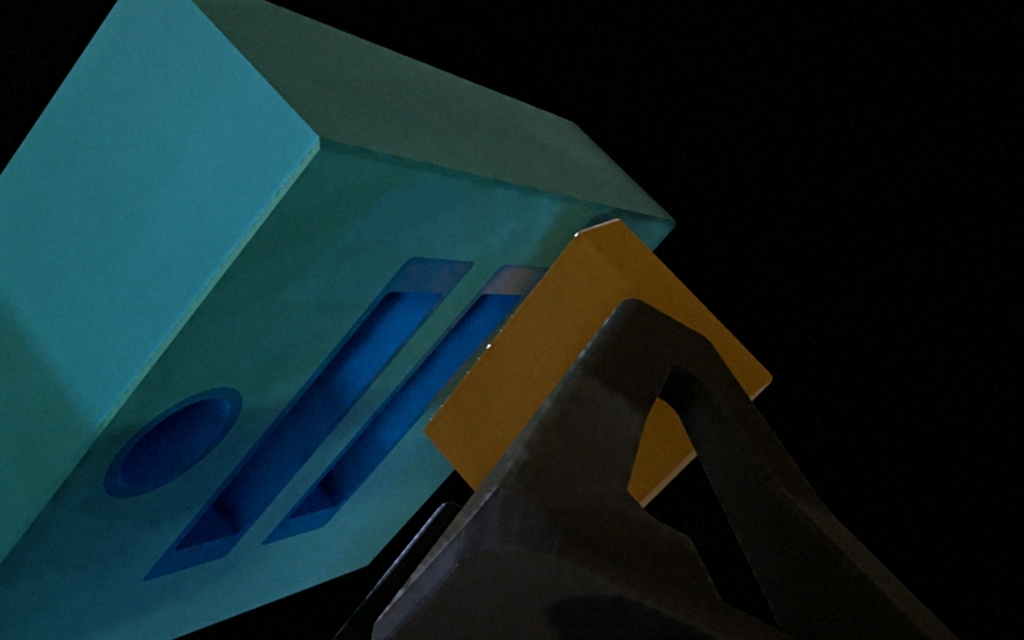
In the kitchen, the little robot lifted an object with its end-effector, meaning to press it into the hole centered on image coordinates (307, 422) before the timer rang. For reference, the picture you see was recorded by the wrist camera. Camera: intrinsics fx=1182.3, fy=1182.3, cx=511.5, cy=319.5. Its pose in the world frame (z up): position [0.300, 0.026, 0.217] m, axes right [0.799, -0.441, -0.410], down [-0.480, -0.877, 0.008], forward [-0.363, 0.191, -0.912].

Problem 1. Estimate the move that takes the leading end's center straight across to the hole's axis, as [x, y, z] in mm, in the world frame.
[-20.1, -6.2, 33.9]
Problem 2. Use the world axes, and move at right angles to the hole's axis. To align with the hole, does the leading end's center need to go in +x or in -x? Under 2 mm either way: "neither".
-x
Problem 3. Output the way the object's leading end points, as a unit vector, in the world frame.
[-0.27, 0.96, 0.04]
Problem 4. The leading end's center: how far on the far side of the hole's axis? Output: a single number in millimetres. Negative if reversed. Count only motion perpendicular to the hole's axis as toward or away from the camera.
23.0
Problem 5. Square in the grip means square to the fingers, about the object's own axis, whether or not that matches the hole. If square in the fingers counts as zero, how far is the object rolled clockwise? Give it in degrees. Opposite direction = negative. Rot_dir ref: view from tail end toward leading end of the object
0
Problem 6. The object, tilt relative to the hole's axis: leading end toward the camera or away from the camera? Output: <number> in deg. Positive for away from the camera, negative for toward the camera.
-3
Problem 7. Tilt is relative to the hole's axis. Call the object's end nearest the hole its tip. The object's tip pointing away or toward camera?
toward
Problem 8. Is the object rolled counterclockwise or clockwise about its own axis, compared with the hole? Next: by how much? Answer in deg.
counterclockwise, 16°
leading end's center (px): (515, 327)
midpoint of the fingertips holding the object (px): (564, 428)
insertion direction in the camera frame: [-0.66, -0.70, 0.29]
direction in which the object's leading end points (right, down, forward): [-0.65, -0.72, 0.24]
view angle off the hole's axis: 70°
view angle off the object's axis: 76°
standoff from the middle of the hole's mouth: 3.1 mm
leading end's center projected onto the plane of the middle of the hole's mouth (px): (503, 314)
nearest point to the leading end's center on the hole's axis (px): (321, 439)
